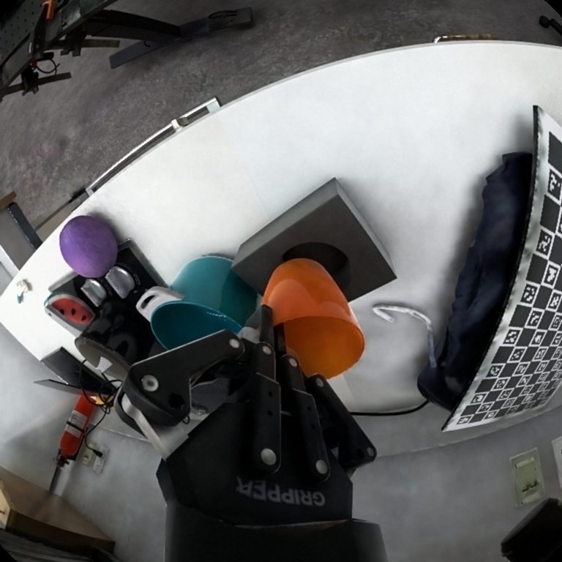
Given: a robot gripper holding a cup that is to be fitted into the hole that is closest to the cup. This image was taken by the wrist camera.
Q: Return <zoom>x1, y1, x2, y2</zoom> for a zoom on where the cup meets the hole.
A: <zoom>210, 230, 380, 400</zoom>
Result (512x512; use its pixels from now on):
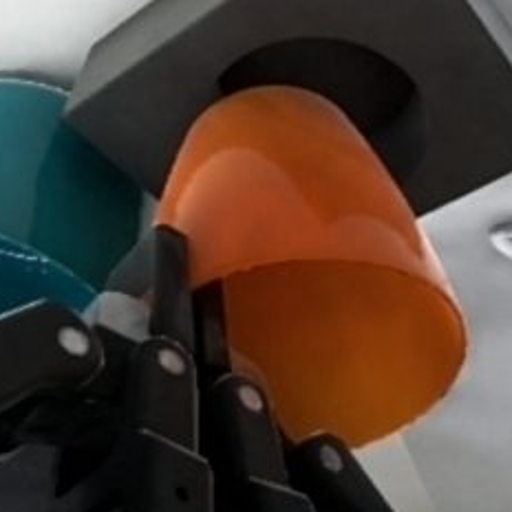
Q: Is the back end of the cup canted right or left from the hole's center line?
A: Right
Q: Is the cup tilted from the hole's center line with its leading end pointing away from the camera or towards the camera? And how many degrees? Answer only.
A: Away, 2°
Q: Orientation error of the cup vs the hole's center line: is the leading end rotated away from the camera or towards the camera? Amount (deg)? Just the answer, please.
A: Away, 2°
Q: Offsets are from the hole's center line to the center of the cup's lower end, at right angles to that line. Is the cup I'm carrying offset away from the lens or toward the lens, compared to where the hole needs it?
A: It's offset away from the lens.
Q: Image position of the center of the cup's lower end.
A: (269, 156)
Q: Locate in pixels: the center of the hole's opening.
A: (315, 133)
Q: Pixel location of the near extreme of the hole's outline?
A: (323, 36)
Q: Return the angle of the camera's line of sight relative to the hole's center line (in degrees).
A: 39°
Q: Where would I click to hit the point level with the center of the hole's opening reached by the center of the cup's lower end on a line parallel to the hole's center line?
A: (270, 147)
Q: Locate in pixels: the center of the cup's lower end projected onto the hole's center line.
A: (314, 143)
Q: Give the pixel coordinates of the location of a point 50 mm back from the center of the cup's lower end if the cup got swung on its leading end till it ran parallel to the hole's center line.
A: (255, 287)
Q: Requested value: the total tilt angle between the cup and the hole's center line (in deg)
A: 9°
